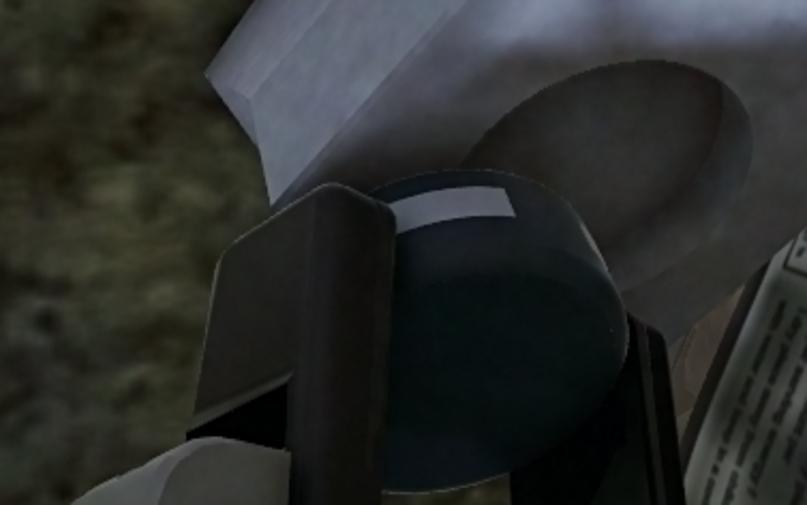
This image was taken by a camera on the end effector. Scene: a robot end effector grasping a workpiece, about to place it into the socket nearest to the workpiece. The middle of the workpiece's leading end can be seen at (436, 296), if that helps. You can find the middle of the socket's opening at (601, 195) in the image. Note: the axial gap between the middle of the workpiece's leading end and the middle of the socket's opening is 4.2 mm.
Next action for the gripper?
Tilt the workpiece's rear end 4° away from the camera, pivoting on its leading end. Move the workpiece 22.9 mm right. Then guide it straight in.
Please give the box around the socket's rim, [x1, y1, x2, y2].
[441, 60, 752, 307]
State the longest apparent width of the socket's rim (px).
333
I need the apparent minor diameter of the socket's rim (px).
216
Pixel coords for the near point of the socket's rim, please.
(564, 79)
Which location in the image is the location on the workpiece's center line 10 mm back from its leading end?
(456, 360)
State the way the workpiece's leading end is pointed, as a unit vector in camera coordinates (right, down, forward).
[-0.28, -0.59, 0.76]
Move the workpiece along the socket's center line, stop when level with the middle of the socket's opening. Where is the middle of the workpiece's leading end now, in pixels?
(427, 270)
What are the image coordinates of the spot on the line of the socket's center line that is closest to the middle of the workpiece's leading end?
(614, 218)
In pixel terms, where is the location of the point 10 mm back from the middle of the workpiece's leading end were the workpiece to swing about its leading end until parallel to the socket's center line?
(458, 363)
